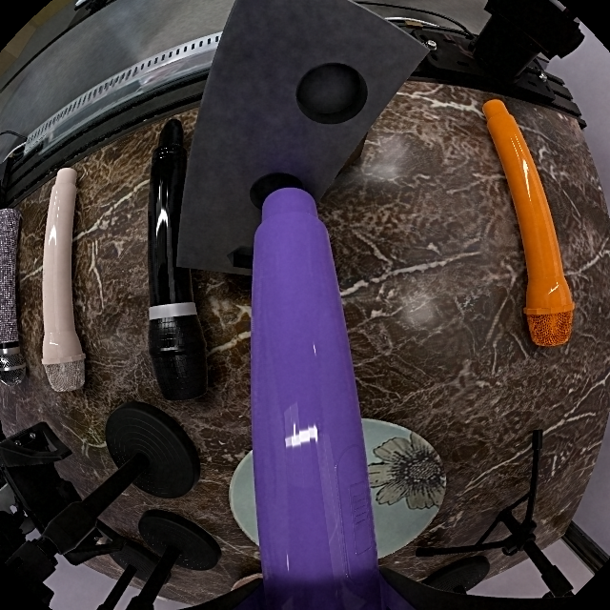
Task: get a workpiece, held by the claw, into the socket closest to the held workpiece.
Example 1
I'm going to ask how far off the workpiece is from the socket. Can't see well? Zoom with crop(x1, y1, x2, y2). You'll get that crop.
crop(140, 120, 410, 390)
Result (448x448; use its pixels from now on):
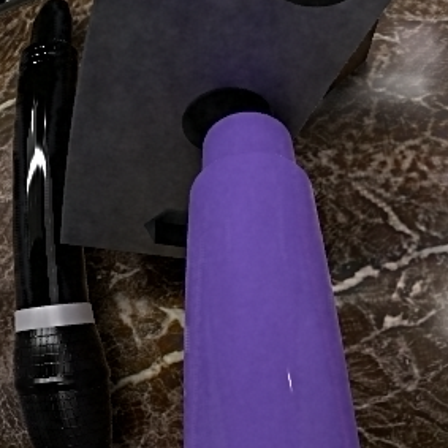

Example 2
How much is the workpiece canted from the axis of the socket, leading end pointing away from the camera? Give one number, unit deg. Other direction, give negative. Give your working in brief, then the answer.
Leading end at (247, 144)
50 mm back along its center line: (258, 294)
If it were straight, that would be at (263, 301)
The difference has a component of 7.2 px closer to the camera
At about 1.99 px/mm, that's 7.2 / 1.99 = 3.6 mm
Its rear end leans asin(3.6 / 50) = 4° that way, so its leading end points farther from the camera
Answer: 4

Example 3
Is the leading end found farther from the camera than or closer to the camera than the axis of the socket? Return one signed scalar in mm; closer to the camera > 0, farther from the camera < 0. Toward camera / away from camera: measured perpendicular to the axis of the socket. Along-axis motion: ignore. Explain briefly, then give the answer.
Leading end at (247, 144), socket at (228, 123)
Gap along the axis ≈ 4.0 mm
Pushed straight in, it lands at (246, 135)
Its miss has a component of 13.8 px farther from the camera
Scale that way ≈ 2.52 px/mm
Offset = 13.8 / 2.52 = 5.5 mm
Answer: -5.5

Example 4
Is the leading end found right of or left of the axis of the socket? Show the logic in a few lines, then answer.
Leading end at (247, 144), socket at (228, 123)
Gap along the axis ≈ 4.0 mm
Pushed straight in, it lands at (246, 135)
Its miss has a component of 17.3 px right
Scale that way ≈ 3.5 px/mm
Offset = 17.3 / 3.5 = 4.9 mm
Answer: right

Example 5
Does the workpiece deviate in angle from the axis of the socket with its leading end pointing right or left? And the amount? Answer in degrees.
1 degree right

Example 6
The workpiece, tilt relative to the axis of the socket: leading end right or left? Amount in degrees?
1 degree right

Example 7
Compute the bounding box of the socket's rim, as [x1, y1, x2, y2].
[181, 87, 274, 155]

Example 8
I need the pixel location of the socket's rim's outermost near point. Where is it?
(224, 87)

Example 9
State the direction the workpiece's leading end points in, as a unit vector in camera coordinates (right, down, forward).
[-0.08, -0.87, 0.49]
